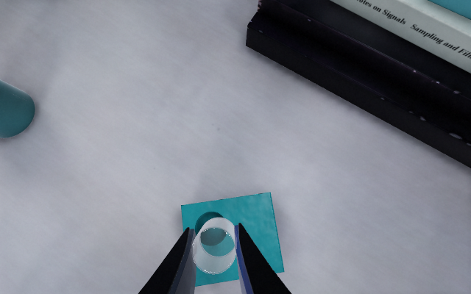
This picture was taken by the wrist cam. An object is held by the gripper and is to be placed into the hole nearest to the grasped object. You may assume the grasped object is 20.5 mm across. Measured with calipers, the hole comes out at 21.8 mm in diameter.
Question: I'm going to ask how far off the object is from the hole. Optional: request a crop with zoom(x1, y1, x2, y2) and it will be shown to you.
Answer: zoom(170, 194, 270, 294)
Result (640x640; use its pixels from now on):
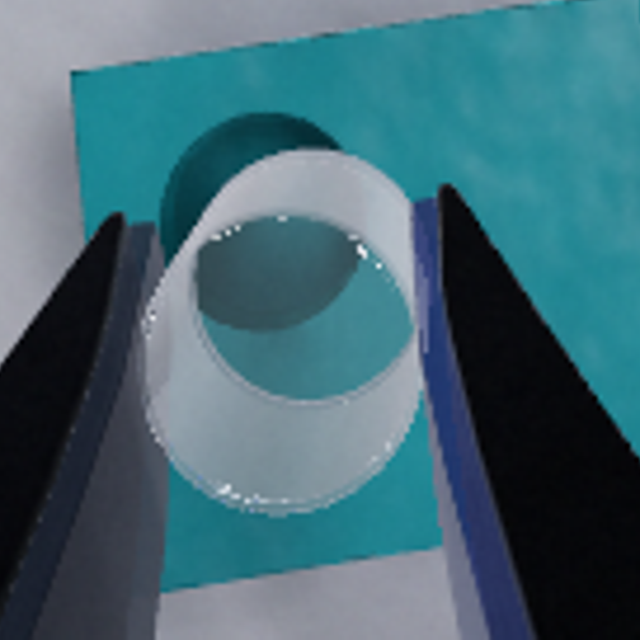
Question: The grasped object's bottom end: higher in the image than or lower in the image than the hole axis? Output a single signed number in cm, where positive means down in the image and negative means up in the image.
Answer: +0.05
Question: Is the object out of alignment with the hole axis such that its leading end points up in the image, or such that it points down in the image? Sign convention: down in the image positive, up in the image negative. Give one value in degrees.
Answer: -3
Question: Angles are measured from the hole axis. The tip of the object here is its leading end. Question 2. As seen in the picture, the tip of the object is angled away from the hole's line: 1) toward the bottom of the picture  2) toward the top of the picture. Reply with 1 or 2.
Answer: 2
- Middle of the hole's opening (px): [263, 220]
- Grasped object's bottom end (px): [310, 276]
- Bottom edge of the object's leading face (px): [308, 408]
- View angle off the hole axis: 9 deg
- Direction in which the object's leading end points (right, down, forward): [0.00, 0.17, 0.99]
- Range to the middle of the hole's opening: 16.1 cm
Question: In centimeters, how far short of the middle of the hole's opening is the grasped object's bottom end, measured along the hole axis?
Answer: Hard to tell when looking along the axis: roughly 2.80 to 4.50 cm. A look from the side would help.
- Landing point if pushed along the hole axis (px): [327, 225]
